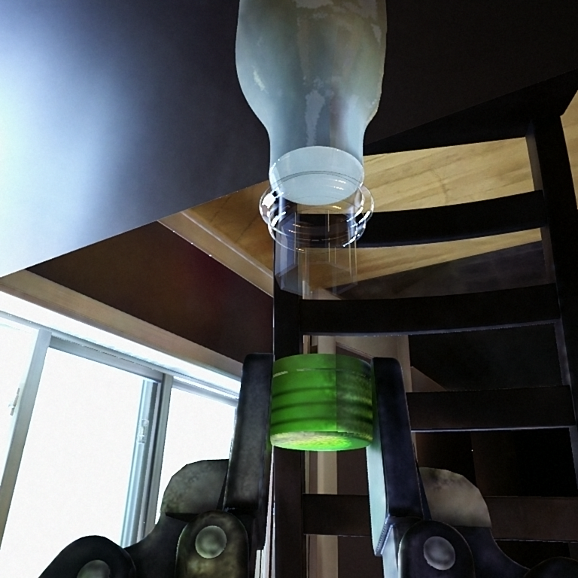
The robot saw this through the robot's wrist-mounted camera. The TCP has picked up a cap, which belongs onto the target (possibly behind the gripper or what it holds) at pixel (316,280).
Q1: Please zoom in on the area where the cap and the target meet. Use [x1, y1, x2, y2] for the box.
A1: [190, 180, 470, 460]
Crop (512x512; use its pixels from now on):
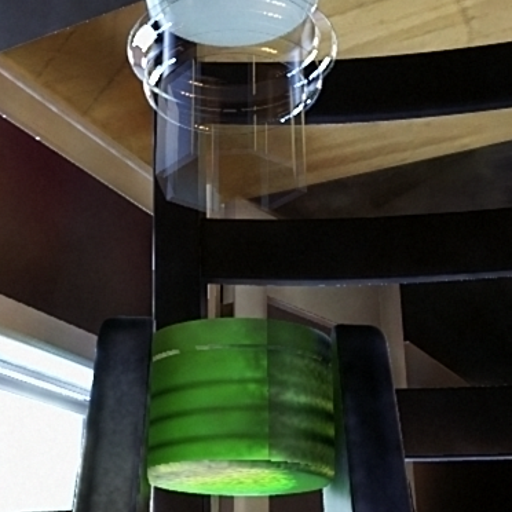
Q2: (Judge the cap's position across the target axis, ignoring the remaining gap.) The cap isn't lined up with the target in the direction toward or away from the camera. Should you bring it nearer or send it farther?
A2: Nearer
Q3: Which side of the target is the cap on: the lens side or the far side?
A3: the far side
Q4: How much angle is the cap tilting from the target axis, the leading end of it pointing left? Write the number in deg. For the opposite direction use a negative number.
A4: 0
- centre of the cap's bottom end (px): [238, 346]
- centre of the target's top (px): [232, 183]
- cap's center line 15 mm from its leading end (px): [238, 461]
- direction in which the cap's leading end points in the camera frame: [0.02, -0.90, 0.43]
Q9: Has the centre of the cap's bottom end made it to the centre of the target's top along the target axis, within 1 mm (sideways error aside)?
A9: no
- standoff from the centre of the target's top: 19 mm
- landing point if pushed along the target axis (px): [237, 217]
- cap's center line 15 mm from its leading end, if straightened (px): [238, 461]
